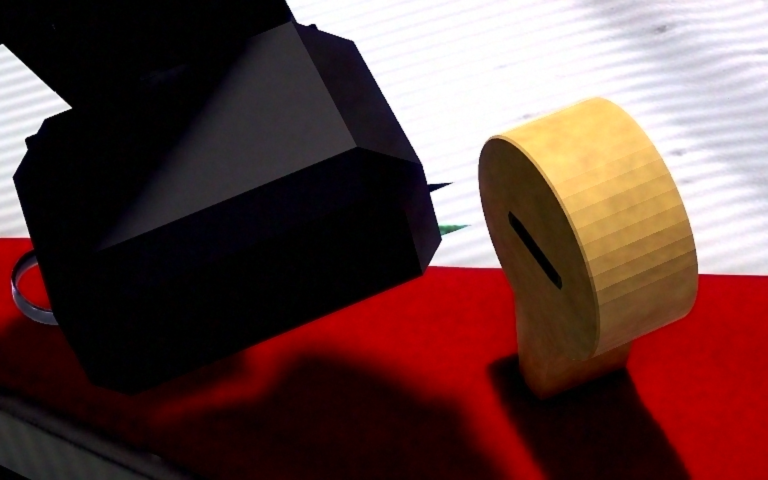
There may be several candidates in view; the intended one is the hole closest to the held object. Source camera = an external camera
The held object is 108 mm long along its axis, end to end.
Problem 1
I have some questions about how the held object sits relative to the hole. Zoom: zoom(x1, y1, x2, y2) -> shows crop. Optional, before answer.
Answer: zoom(330, 10, 630, 310)
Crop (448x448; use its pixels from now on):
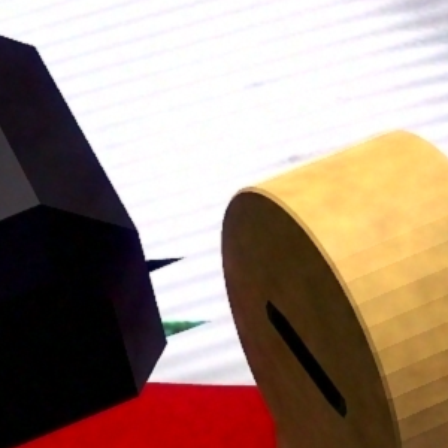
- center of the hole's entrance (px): [305, 358]
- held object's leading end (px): [201, 288]
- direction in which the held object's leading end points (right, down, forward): [0.94, -0.19, 0.29]
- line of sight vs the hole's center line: 71°
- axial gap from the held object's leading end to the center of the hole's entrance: 8.4 mm
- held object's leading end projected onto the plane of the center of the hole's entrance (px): [247, 269]
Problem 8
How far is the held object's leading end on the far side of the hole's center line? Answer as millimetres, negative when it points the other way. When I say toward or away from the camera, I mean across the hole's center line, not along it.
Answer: +9.5
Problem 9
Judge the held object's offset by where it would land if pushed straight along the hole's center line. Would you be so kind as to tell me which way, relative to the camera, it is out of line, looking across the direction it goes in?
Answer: Away from the camera
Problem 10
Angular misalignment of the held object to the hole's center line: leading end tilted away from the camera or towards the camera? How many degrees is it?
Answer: away, 2°
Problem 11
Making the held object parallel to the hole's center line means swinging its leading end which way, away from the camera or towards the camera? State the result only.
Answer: towards
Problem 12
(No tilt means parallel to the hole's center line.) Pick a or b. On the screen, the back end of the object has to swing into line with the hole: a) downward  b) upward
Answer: a
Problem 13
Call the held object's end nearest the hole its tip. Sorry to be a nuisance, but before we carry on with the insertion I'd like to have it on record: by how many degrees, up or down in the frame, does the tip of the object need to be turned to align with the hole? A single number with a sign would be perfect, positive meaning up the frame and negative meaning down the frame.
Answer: +10°
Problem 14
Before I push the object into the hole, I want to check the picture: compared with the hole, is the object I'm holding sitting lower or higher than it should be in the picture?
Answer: higher
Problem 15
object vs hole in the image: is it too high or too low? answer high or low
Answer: high
